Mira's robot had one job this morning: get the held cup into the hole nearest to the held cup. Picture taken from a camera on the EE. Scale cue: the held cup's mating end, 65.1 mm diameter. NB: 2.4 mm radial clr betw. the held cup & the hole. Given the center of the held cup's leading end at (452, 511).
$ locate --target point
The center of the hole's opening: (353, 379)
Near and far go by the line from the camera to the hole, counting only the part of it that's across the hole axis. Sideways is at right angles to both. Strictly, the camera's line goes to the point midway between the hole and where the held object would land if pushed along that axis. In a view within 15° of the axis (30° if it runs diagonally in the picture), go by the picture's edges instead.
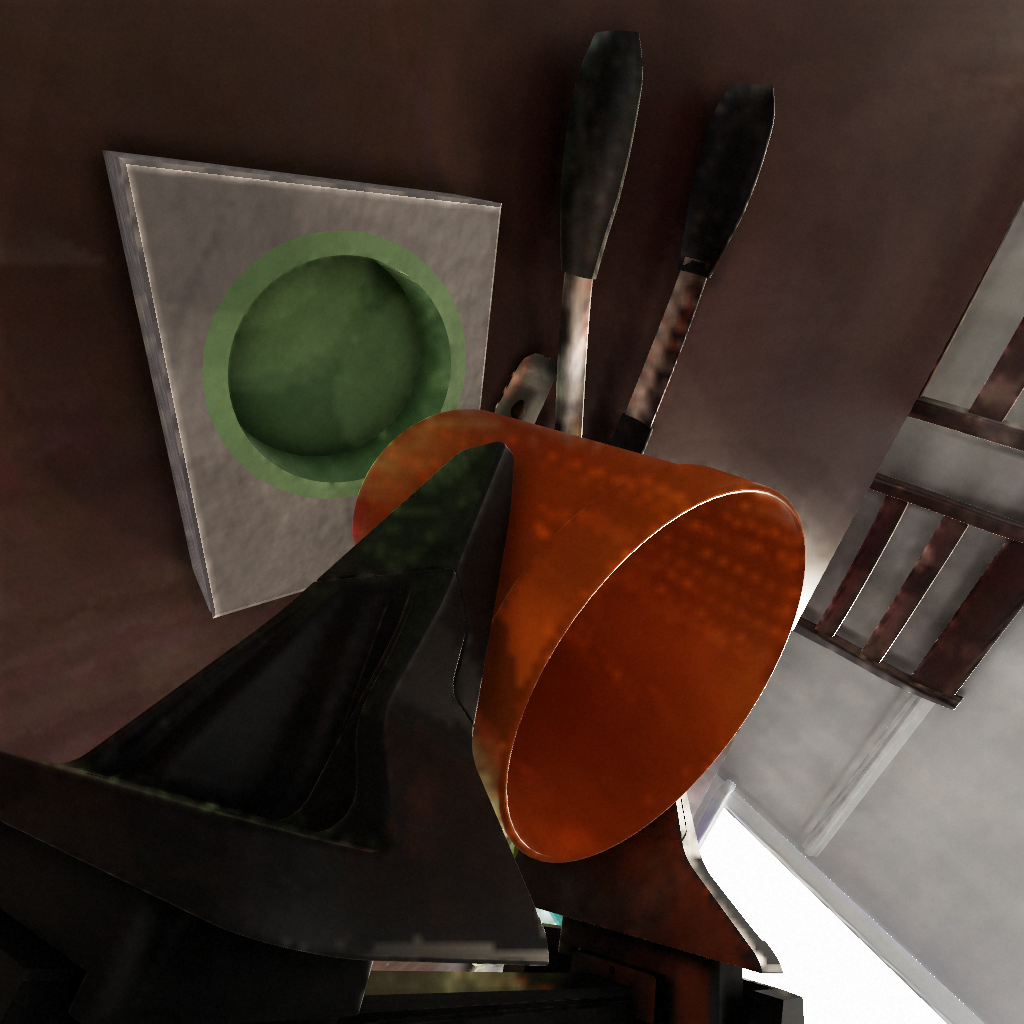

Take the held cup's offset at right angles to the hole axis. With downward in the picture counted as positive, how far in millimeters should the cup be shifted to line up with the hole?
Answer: -10.5 mm

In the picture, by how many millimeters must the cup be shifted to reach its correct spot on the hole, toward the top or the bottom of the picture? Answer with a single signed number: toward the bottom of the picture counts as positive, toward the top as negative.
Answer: -10.5 mm

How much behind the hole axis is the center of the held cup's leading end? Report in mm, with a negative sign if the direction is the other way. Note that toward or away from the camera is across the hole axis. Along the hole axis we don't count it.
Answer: 27.0

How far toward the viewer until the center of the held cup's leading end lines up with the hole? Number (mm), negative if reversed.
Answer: 27.0

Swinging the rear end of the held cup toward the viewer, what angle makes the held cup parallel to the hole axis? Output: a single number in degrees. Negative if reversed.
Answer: -8

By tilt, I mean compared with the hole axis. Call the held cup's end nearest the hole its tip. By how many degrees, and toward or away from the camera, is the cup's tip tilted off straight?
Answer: 8 degrees, away from the camera.

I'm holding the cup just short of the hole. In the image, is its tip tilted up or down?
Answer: Down

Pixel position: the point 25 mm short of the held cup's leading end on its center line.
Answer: (499, 547)

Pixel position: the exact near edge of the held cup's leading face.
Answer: (378, 452)

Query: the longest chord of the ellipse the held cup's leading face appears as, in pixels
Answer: 210 px

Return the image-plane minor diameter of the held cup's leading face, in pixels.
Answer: 168 px

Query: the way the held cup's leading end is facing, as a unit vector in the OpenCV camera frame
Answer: [-0.56, -0.37, 0.74]

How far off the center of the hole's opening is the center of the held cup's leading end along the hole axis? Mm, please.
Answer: 42.5 mm

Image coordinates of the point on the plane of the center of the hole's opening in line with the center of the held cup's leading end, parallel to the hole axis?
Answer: (387, 452)
